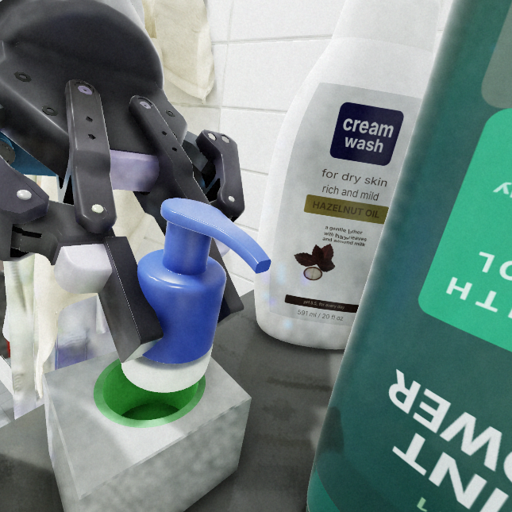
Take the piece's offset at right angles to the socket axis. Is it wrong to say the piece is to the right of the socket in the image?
No
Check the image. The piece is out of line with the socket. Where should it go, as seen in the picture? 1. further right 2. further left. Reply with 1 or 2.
2
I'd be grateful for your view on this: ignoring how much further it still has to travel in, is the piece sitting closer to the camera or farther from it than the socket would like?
farther
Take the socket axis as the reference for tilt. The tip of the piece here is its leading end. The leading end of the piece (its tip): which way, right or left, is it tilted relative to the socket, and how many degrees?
Left, 4°
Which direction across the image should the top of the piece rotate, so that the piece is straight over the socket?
Left
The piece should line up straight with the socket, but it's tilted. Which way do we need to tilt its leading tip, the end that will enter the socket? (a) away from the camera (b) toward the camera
b
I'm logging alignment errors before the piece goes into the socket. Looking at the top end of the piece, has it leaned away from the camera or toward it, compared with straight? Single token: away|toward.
toward
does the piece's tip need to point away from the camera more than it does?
no
